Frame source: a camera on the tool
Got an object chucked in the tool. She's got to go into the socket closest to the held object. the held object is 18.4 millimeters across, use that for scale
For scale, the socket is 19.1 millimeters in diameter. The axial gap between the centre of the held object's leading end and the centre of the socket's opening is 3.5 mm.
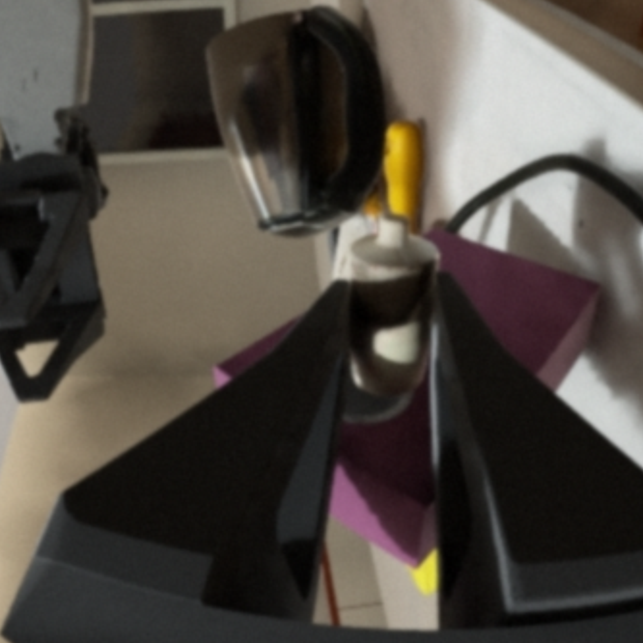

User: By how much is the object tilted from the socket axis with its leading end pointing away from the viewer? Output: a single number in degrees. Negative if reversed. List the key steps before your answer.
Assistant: Leading end at (387, 376)
30 mm back along its center line: (393, 257)
If it were straight, that would be at (390, 266)
The difference has a component of 9.1 px away from the viewer
At about 2.64 px/mm, that's 9.1 / 2.64 = 3.4 mm
Its back end leans asin(3.4 / 30) = 7° that way, so its leading end points toward the viewer
Final answer: -7

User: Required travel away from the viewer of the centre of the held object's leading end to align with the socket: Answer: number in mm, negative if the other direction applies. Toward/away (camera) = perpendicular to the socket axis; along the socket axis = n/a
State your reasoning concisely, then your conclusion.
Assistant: Leading end at (387, 376), socket at (362, 386)
Gap along the axis ≈ 3.5 mm
Pushed straight in, it lands at (387, 387)
Its miss has a component of 1.3 px toward the viewer
Scale that way ≈ 2.99 px/mm
Offset = 1.3 / 2.99 = 0.4 mm
Final answer: 0.4
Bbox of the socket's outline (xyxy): [320, 358, 404, 416]
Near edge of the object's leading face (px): (388, 398)
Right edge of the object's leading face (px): (423, 377)
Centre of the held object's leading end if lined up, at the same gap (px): (362, 375)
